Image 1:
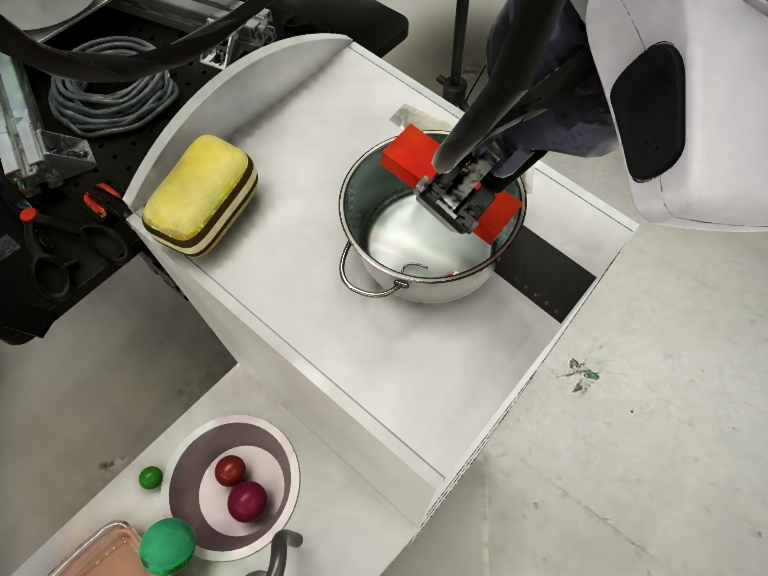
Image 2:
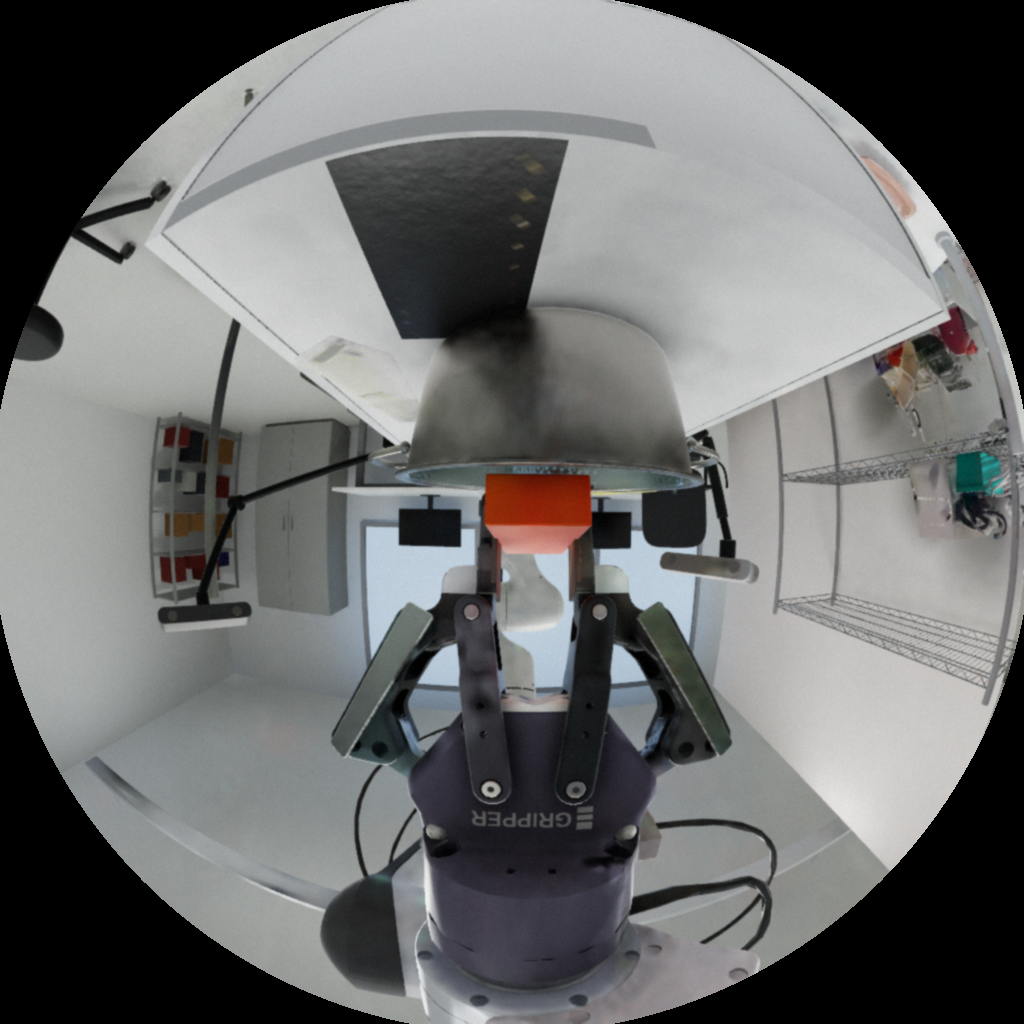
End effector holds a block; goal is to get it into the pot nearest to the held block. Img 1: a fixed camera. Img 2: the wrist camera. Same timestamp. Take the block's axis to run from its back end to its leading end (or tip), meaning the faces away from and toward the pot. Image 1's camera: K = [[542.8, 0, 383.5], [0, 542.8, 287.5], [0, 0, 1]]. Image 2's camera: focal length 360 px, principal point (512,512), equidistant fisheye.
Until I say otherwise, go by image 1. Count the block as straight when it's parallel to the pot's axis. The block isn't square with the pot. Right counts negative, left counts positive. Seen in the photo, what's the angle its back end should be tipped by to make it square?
9°

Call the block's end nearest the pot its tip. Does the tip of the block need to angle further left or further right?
Further right

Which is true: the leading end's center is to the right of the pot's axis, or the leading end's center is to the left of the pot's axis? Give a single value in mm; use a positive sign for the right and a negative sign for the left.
+9

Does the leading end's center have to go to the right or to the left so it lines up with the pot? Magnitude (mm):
Left, 9 mm

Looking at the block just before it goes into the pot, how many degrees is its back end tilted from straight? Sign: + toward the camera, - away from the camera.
+6°
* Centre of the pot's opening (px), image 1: (432,200)
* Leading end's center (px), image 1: (447,189)
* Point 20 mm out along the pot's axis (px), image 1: (434,180)
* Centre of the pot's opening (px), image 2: (549,482)
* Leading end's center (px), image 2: (535,507)
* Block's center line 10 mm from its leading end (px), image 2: (534,532)
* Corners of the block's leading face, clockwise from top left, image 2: (485,472), (590,474), (562,526), (505,525)
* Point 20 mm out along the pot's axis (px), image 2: (548,531)
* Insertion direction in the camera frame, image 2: [0.02, -1.00, 0.01]
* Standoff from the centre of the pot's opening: 10 mm
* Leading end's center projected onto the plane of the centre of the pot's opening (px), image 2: (535,480)
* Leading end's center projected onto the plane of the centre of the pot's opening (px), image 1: (446,199)
